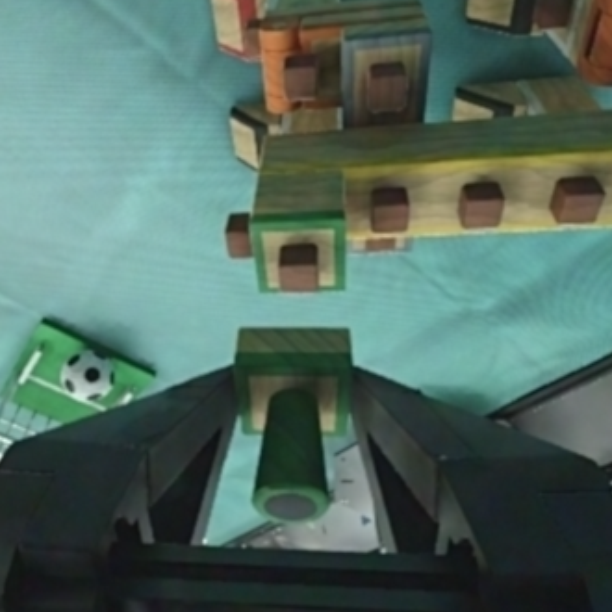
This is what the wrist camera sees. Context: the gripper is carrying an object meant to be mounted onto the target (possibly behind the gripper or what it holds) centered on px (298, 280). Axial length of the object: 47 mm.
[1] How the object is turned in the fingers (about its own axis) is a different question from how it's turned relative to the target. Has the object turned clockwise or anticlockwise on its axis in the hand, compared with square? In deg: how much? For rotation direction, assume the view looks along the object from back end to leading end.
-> 0°
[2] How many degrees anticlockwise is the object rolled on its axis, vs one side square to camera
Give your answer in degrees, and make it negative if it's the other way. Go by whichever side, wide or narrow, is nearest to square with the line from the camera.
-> 2
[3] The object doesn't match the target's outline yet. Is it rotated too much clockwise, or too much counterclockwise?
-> It's rotated too much clockwise.
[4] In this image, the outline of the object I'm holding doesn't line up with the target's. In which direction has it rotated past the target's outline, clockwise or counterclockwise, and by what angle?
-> Clockwise, 3°.
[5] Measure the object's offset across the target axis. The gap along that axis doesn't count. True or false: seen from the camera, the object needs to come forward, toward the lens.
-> True
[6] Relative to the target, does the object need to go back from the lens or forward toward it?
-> Forward toward the lens, 6.2 mm.
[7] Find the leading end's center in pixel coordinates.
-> [294, 363]
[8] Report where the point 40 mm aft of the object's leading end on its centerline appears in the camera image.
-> [291, 481]
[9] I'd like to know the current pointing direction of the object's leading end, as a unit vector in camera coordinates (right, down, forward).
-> [0.07, -0.71, 0.71]
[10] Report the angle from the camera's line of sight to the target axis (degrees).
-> 39°
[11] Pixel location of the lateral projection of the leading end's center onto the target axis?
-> [294, 348]
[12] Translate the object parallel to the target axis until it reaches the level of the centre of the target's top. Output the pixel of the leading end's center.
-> [298, 295]
